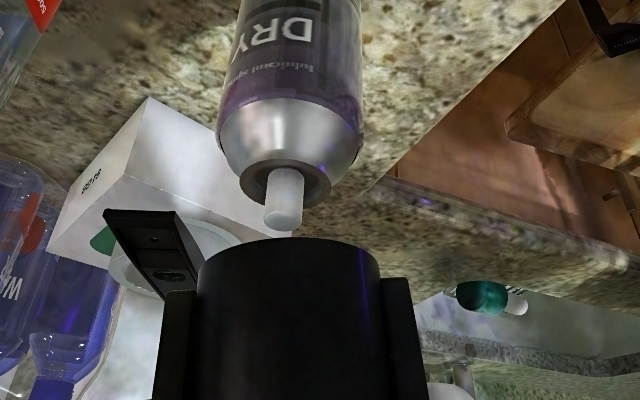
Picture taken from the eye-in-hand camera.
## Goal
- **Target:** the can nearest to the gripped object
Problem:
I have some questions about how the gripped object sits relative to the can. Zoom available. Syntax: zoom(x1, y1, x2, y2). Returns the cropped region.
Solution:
zoom(130, 90, 440, 400)
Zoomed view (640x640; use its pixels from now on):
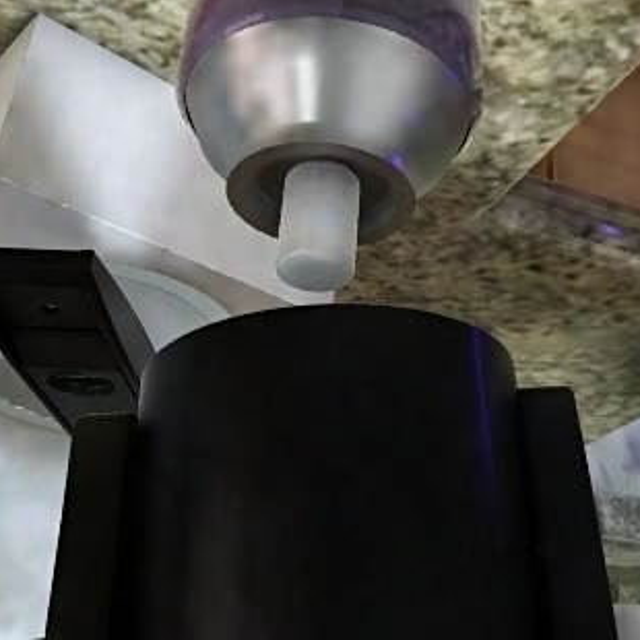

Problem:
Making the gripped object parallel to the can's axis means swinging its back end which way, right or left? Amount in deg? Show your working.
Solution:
Leading end at (330, 385)
30 mm back along its center line: (336, 614)
If it were straight, that would be at (313, 613)
The difference has a component of 23.1 px right
At about 8.12 px/mm, that's 23.1 / 8.12 = 2.8 mm
Its back end leans asin(2.8 / 30) = 5° that way, so its leading end points left
Answer: Left, 5 degrees

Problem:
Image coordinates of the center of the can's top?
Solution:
(314, 276)

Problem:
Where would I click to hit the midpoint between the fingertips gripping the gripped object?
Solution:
(331, 409)

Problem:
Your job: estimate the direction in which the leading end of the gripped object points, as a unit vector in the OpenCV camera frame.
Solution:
[-0.06, -0.85, 0.52]
